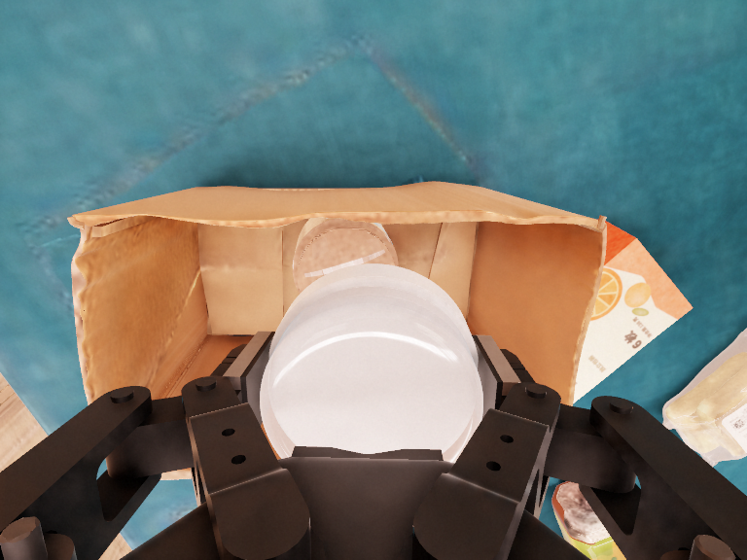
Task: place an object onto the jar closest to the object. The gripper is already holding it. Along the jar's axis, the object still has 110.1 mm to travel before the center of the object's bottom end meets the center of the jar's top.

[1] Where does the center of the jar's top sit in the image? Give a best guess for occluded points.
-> (347, 277)

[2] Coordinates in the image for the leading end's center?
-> (374, 355)

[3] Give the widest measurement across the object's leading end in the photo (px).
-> 193 px

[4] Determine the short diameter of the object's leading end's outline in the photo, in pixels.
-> 171 px

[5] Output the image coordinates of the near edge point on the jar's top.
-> (338, 229)

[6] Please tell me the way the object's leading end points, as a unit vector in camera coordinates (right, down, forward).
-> [0.03, -0.33, 0.94]

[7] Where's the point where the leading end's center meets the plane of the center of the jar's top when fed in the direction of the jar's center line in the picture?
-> (354, 263)

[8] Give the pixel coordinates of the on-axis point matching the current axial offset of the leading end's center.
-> (362, 378)

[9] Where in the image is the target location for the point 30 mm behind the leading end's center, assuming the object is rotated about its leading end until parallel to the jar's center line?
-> (384, 407)

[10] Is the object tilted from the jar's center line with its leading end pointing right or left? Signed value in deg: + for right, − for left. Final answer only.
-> 7.7

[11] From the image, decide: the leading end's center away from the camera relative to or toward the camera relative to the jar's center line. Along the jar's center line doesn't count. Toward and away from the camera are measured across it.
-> toward

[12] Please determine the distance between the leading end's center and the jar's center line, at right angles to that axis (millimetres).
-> 10 mm

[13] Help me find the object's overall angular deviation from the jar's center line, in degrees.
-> 8.1°
